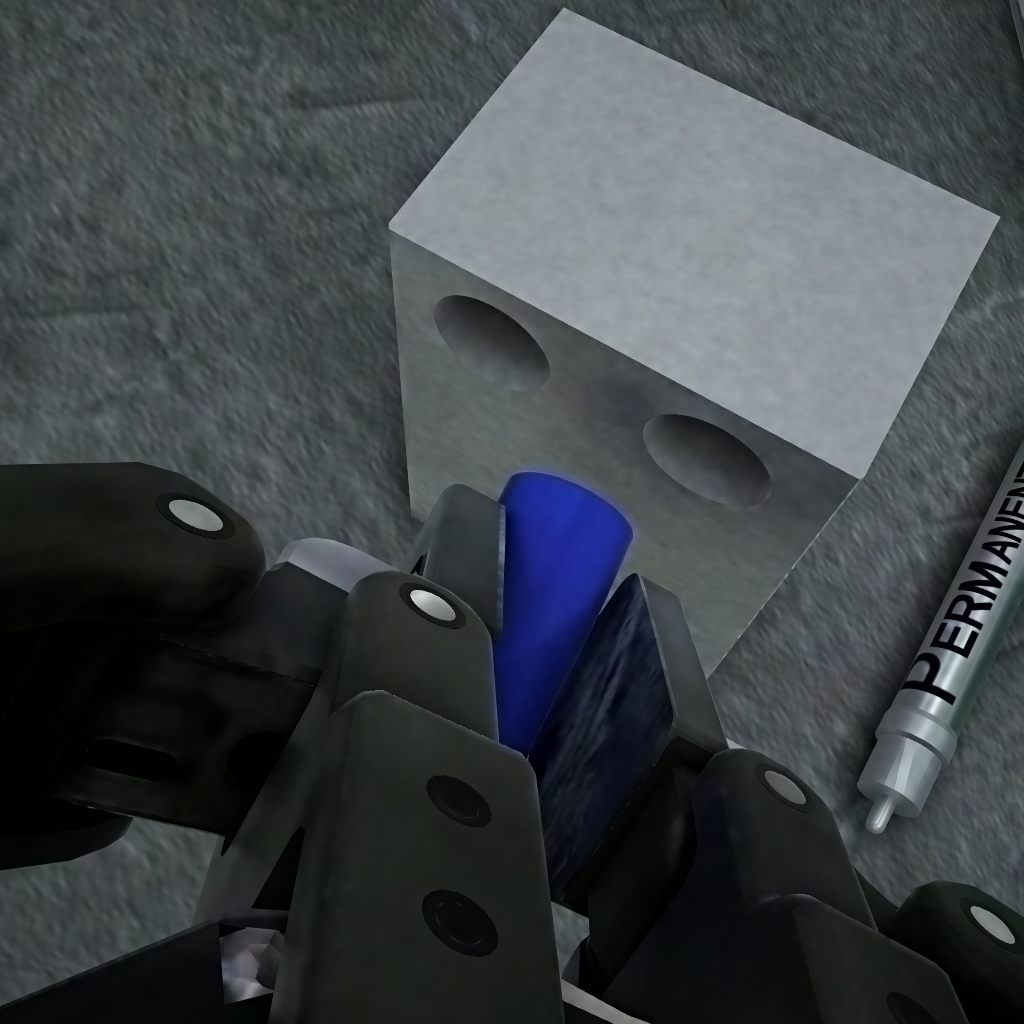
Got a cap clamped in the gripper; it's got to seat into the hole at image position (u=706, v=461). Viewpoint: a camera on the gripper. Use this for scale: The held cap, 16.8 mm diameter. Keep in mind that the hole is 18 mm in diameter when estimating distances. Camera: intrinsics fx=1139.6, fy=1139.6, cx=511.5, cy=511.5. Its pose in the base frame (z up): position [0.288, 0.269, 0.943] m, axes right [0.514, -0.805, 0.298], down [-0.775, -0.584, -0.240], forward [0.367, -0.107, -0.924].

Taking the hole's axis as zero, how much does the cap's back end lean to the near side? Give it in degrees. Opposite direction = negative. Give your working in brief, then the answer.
Leading end at [572, 505]
20 mm back along its center line: [500, 652]
If it were straight, that would be at [485, 641]
The difference has a component of 3.6 px to the far side
At about 2.34 px/mm, that's 3.6 / 2.34 = 1.5 mm
Its back end leans asin(1.5 / 20) = 4° that way, so its leading end points to the near side
Answer: -4

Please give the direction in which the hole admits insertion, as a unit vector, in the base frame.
[1.00, 0.00, 0.00]

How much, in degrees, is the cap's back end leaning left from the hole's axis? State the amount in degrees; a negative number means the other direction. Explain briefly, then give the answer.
Leading end at [572, 505]
20 mm back along its center line: [500, 652]
If it were straight, that would be at [485, 641]
The difference has a component of 18.3 px right
At about 8.71 px/mm, that's 18.3 / 8.71 = 2.1 mm
Its back end leans asin(2.1 / 20) = 6° that way, so its leading end points left
Answer: -6

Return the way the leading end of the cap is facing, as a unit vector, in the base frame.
[0.99, 0.12, 0.05]

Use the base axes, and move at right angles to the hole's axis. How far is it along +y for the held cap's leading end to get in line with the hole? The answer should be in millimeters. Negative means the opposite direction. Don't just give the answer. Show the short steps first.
Move right ≈ 11.2 mm, along [0.00, -0.98, 0.20]
Move to the far side ≈ 2.5 mm, along [0.00, -0.20, -0.98]
y: 11.2 × -0.98 + 2.5 × -0.2 = -11.5 mm
Answer: -11.5

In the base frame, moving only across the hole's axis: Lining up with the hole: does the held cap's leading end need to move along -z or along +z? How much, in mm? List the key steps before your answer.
Move right ≈ 11.2 mm, along [0.00, -0.98, 0.20]
Move to the far side ≈ 2.5 mm, along [0.00, -0.20, -0.98]
z: 11.2 × 0.2 + 2.5 × -0.98 = -0.2 mm
Answer: 0.2 mm -z

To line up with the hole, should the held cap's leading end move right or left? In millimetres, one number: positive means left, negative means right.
-11.2

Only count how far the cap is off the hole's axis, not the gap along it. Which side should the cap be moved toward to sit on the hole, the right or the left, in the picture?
right

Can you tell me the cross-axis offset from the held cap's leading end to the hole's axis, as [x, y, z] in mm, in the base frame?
[0.0, -11.5, -0.2]

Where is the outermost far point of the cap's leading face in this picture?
[562, 524]

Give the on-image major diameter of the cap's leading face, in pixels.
138

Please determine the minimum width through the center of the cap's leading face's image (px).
45

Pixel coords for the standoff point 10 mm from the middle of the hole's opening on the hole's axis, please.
[669, 523]

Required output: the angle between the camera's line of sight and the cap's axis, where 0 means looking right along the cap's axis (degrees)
71

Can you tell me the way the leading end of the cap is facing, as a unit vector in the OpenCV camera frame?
[0.43, -0.85, 0.30]

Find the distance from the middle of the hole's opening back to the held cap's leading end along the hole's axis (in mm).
16.0

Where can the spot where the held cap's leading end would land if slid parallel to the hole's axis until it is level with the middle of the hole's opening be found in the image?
[634, 407]
